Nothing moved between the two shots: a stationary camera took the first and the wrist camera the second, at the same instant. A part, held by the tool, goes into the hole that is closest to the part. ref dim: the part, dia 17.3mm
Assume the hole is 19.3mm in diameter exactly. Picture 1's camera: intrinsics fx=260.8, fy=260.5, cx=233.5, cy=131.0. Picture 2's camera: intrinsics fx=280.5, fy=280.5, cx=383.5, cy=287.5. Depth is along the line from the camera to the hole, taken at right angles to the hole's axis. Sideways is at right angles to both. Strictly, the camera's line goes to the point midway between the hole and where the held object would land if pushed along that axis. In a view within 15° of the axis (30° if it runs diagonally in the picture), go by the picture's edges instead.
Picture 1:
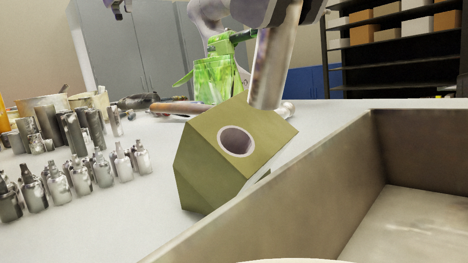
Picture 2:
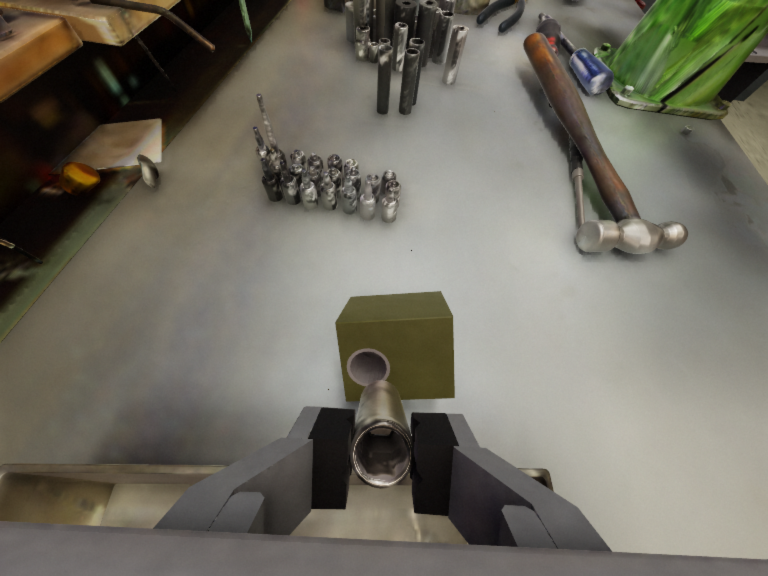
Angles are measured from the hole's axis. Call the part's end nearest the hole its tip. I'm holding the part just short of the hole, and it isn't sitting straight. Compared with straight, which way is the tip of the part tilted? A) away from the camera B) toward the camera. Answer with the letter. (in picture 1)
B

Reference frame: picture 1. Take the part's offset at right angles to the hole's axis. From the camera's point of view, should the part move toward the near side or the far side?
Toward the near side.

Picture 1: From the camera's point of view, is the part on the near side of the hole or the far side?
The far side.

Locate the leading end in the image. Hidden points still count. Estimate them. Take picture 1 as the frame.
(263, 104)

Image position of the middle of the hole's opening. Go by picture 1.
(236, 140)

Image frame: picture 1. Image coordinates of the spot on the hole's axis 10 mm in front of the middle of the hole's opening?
(242, 129)

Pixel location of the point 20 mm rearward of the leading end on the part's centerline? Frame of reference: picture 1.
(270, 65)

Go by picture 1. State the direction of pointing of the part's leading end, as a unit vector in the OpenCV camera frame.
[-0.12, 0.87, 0.49]

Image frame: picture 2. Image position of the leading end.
(380, 399)

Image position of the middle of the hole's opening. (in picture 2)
(368, 367)

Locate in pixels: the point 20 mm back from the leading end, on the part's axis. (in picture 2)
(380, 415)

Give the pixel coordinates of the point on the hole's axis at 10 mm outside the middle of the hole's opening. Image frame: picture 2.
(366, 378)

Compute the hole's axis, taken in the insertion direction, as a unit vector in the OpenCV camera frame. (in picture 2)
[0.06, -0.26, 0.96]

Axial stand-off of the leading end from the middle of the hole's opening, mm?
25.7 mm

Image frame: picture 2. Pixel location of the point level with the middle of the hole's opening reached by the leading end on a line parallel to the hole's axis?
(383, 368)

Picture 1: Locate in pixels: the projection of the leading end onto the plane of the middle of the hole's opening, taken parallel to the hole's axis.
(245, 135)
